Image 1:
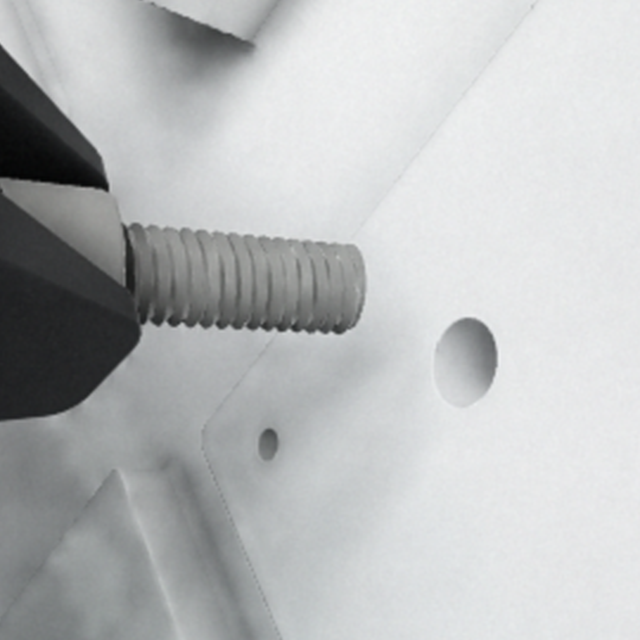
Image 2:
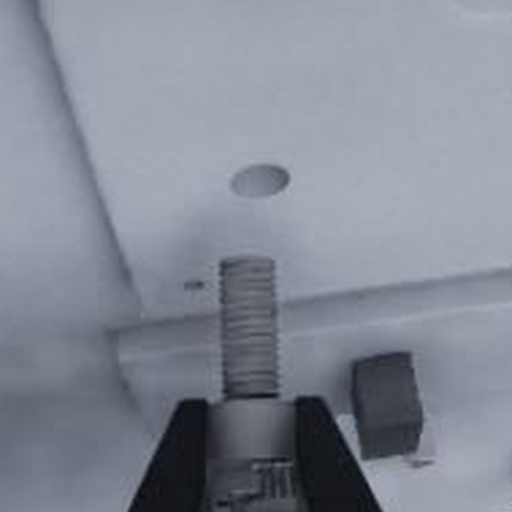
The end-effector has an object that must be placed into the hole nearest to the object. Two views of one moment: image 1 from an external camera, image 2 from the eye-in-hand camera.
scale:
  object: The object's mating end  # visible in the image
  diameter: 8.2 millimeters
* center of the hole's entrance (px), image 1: (463, 362)
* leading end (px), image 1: (347, 289)
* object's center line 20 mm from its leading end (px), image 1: (108, 272)
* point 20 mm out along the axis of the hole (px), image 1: (296, 334)
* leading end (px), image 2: (247, 262)
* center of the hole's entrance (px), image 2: (259, 182)
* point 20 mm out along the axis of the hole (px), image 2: (279, 300)
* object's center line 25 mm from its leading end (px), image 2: (252, 438)
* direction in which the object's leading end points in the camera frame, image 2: [-0.03, -0.99, 0.13]
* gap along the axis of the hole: 14.9 mm
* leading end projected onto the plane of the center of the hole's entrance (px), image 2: (234, 174)
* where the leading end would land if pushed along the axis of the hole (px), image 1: (466, 314)
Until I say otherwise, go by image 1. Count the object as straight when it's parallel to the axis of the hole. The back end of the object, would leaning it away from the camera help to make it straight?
No
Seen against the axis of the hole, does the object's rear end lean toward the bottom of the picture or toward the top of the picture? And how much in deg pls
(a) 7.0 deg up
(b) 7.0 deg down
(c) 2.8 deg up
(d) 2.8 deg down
b
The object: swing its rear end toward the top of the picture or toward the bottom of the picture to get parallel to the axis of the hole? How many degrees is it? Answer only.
up, 7.0 deg
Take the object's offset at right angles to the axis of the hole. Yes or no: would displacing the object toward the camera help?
Yes
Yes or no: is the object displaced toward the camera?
No
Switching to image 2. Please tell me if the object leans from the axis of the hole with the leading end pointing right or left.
right
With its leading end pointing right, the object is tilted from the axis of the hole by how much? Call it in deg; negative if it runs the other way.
7.2
